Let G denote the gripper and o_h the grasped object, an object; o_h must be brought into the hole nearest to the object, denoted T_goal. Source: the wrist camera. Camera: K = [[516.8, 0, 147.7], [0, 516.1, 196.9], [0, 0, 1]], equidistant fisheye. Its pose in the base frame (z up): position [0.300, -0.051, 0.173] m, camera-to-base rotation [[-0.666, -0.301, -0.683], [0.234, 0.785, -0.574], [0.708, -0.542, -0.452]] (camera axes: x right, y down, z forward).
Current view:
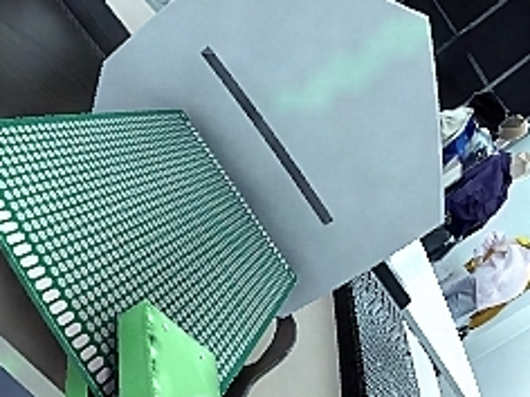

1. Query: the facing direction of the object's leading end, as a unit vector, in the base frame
[-0.85, -0.53, 0.02]
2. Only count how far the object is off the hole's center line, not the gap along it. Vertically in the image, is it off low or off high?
Low
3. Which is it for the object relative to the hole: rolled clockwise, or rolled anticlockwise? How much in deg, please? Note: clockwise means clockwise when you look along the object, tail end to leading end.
1 degree anticlockwise
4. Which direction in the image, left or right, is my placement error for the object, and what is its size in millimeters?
Left, 9.0 mm
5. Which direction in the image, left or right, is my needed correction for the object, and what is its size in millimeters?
Right, 9.0 mm
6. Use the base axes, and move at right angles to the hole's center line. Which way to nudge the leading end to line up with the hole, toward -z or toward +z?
+z
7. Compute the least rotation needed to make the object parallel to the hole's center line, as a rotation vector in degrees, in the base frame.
[1, -1, 4]
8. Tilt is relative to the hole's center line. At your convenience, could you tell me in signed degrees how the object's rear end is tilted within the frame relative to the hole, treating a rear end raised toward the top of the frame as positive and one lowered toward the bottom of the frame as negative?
+2°
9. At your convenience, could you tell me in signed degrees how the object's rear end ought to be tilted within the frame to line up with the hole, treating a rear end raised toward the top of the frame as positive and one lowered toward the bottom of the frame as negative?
-2°
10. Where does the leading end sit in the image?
(239, 193)
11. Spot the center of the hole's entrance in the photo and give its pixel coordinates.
(267, 134)
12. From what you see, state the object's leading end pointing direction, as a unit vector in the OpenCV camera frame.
[0.46, -0.17, 0.87]
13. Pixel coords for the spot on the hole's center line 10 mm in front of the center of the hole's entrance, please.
(262, 137)
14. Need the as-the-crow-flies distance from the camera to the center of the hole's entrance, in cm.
19.9 cm
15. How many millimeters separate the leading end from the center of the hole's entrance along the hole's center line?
Can't tell exactly from nearly end-on: probably 0 to 21 mm. A side view would settle it.
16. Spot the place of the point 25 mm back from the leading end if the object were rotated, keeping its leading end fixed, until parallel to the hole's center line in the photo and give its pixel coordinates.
(221, 209)
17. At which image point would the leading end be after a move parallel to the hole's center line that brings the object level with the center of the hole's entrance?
(243, 190)
